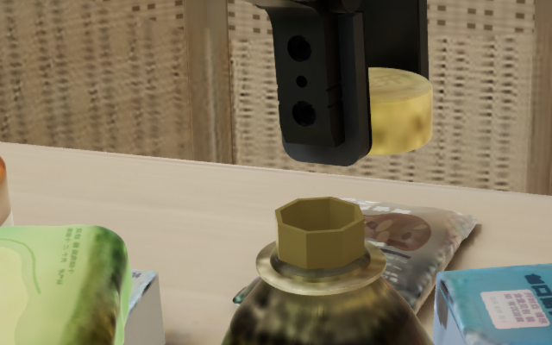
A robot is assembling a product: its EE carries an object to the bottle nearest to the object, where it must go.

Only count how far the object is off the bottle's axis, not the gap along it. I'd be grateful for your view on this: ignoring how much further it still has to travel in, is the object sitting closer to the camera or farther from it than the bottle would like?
closer
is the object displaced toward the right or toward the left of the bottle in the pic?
toward the right
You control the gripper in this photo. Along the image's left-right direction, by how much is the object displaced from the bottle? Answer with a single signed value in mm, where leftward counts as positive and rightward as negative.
-14.8 mm
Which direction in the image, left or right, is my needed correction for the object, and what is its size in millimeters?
Left, 14.8 mm
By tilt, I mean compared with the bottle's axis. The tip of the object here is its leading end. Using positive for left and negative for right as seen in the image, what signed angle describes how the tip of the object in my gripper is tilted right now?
2°
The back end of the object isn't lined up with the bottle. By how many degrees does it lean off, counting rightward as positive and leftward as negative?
+2°
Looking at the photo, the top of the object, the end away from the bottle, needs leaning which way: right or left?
left
